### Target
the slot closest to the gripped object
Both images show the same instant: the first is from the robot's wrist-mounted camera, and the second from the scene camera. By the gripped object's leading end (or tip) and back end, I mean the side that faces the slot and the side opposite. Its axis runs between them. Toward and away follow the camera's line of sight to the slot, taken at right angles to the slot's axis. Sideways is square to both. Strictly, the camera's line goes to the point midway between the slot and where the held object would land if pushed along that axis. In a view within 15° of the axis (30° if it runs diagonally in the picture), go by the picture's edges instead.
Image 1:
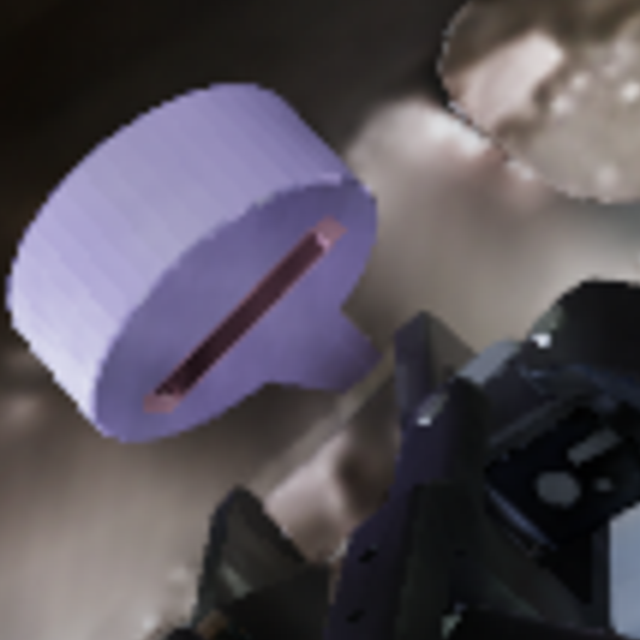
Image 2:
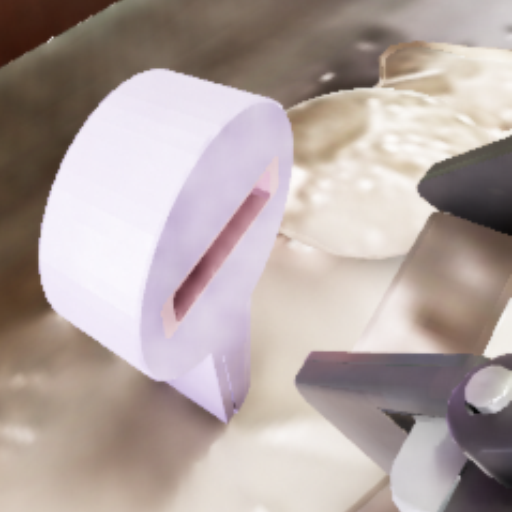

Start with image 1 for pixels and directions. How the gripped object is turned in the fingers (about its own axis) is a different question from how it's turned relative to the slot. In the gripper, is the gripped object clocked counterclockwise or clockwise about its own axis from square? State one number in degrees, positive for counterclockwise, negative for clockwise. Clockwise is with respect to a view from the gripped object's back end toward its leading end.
1
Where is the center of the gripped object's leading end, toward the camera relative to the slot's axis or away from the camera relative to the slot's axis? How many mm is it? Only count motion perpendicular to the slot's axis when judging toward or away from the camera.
3.6 mm toward
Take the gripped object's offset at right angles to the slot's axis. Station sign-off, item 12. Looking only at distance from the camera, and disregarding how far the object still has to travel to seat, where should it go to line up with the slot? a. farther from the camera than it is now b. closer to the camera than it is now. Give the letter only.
a
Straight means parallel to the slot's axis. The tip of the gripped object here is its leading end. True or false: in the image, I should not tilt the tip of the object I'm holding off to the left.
False
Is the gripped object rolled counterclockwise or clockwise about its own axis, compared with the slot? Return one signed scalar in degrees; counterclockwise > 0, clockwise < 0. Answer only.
9
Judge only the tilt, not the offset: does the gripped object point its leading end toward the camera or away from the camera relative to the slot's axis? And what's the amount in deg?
1 deg toward
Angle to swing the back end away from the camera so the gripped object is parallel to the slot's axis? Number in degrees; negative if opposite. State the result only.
-1
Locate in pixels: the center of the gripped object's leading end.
[344, 429]
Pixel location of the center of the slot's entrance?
[243, 318]
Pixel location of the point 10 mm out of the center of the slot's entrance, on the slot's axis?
[278, 358]
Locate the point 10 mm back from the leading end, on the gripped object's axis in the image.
[382, 475]
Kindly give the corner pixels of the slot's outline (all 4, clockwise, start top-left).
[312, 230], [331, 244], [178, 400], [153, 393]
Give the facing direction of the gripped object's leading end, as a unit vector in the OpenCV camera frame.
[-0.61, -0.74, 0.27]
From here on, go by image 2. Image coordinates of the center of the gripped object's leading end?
[385, 299]
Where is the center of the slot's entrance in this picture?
[225, 242]
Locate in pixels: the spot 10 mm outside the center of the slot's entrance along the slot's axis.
[274, 265]
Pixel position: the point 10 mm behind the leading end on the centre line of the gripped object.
[455, 333]
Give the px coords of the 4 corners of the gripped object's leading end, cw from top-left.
[434, 203], [431, 229], [333, 401], [332, 381]
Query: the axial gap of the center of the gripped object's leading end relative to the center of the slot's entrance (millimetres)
28.5
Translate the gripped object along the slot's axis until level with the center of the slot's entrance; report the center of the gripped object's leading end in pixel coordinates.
[227, 228]
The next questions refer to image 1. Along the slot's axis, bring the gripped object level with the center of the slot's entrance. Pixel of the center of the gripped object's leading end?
[238, 310]
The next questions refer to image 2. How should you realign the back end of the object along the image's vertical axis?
Tilt it up
